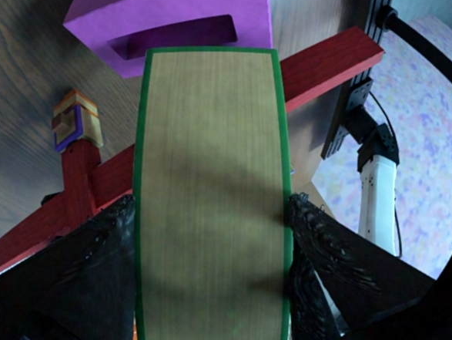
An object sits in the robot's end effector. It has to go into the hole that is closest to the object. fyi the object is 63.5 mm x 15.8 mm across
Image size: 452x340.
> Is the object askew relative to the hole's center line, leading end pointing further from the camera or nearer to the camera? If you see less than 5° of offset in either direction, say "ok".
ok

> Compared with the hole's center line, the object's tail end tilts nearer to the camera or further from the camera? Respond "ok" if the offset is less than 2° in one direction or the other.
ok

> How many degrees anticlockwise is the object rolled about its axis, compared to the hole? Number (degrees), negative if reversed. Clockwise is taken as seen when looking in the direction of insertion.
-14

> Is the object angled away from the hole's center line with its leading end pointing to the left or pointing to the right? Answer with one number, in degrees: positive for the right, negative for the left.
-1

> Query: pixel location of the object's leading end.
[212, 54]

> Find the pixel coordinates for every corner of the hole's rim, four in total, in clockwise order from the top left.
[104, 41], [231, 13], [238, 41], [124, 60]

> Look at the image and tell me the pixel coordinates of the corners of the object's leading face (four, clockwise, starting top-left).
[146, 47], [277, 47], [270, 65], [152, 64]

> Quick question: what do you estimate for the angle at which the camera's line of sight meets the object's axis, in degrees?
54

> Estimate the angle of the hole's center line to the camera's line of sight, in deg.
51

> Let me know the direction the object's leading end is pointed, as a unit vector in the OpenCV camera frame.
[-0.01, -0.97, 0.22]

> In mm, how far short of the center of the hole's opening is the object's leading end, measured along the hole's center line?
10.3 mm

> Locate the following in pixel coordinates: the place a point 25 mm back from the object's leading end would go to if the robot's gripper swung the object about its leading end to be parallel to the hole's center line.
[210, 98]

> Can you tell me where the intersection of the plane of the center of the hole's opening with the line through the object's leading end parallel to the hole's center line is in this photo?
[212, 39]

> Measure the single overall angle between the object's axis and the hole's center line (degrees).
1

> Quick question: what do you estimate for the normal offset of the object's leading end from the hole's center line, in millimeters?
22.6
